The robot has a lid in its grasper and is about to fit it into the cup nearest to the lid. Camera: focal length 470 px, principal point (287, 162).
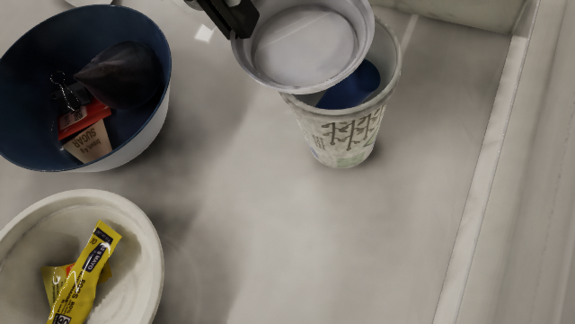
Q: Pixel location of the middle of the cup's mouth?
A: (335, 56)

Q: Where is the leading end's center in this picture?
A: (304, 47)

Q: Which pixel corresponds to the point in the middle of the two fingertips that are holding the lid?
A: (244, 27)

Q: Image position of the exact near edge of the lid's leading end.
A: (309, 94)

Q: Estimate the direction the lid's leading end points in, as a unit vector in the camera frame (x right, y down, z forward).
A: [0.13, 0.40, 0.91]

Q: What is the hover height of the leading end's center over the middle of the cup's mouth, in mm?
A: 11.5 mm

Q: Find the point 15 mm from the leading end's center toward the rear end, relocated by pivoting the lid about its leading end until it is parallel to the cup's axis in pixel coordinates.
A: (301, 32)

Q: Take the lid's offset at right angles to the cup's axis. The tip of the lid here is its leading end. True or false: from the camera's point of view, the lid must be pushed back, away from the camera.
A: False

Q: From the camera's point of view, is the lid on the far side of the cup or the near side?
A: The far side

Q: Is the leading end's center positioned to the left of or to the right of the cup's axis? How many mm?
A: Left, 19.9 mm

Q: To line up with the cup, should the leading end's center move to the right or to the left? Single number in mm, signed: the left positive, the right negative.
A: -19.9
